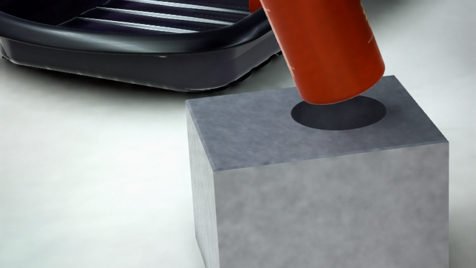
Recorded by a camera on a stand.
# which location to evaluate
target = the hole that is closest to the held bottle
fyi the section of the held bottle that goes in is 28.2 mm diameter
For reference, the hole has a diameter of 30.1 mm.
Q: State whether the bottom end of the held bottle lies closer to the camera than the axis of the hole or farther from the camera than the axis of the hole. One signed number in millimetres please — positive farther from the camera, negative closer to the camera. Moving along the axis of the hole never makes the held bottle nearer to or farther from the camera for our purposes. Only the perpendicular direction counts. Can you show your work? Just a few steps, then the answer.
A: Leading end at (344, 84), hole at (338, 111)
Gap along the axis ≈ 9.2 mm
Pushed straight in, it lands at (345, 112)
Its miss has a component of 0.9 px closer to the camera
Scale that way ≈ 1.21 px/mm
Offset = 0.9 / 1.21 = 0.7 mm
So: -0.7
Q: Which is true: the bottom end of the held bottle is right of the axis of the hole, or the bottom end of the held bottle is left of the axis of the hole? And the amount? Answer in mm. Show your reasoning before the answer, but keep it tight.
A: Leading end at (344, 84), hole at (338, 111)
Gap along the axis ≈ 9.2 mm
Pushed straight in, it lands at (345, 112)
Its miss has a component of 7.0 px right
Scale that way ≈ 3.18 px/mm
Offset = 7.0 / 3.18 = 2.2 mm
So: right, 2.2 mm
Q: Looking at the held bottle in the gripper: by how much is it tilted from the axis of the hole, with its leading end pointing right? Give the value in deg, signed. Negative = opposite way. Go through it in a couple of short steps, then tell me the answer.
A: Leading end at (344, 84)
20 mm back along its center line: (322, 29)
If it were straight, that would be at (343, 24)
The difference has a component of 20.6 px left
At about 3.27 px/mm, that's 20.6 / 3.27 = 6.3 mm
Its upper end leans asin(6.3 / 20) = 18° that way, so its leading end points right
So: 18
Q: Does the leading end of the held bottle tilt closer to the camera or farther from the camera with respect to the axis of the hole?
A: farther
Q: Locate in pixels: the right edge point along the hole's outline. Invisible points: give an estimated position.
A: (386, 110)
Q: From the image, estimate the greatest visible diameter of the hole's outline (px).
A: 96 px
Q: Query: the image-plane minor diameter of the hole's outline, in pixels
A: 36 px
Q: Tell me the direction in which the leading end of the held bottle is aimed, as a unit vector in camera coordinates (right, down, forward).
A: [0.37, 0.84, 0.40]
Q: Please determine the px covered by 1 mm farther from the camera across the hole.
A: 1.2
